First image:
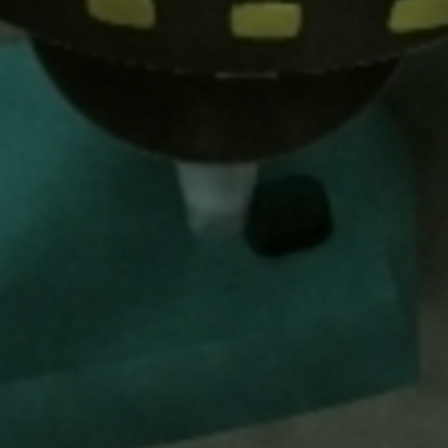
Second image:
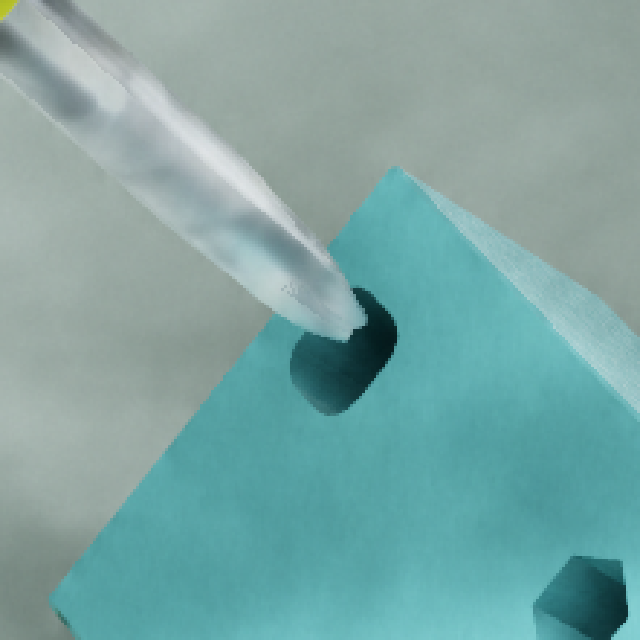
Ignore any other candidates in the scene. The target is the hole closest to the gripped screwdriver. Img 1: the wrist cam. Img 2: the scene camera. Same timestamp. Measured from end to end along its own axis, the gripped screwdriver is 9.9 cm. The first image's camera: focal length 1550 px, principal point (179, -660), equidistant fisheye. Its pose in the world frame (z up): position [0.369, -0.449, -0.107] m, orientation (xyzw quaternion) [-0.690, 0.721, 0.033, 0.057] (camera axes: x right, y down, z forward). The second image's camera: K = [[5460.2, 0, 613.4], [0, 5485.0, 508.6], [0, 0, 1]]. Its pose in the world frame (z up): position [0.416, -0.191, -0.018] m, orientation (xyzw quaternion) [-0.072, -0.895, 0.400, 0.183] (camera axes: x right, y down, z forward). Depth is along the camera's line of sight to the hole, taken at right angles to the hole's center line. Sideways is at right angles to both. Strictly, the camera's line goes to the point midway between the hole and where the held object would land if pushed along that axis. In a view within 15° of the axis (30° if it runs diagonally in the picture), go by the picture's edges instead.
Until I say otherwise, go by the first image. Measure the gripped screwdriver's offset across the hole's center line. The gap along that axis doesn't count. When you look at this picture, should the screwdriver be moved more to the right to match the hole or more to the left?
right

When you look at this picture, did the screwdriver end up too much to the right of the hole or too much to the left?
left

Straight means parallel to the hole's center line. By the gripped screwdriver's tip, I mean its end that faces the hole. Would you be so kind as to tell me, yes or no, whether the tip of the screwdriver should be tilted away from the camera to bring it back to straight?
No

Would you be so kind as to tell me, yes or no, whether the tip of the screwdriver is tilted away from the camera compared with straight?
Yes

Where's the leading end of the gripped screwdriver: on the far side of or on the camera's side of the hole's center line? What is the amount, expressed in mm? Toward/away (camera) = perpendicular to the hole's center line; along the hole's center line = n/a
camera's side, 2.2 mm

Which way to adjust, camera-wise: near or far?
Far.

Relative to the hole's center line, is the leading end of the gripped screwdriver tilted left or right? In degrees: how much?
left, 8°

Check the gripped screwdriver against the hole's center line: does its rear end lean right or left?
right
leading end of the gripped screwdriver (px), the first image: (215, 227)
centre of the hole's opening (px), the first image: (285, 215)
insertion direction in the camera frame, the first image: [0.19, 0.84, 0.50]
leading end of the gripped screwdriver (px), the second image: (350, 323)
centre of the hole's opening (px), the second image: (343, 351)
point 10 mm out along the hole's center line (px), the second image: (240, 289)
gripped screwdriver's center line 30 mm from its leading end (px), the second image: (35, 34)
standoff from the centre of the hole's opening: 6.1 mm
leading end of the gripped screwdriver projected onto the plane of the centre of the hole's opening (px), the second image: (412, 361)
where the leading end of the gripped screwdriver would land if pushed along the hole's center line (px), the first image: (228, 257)
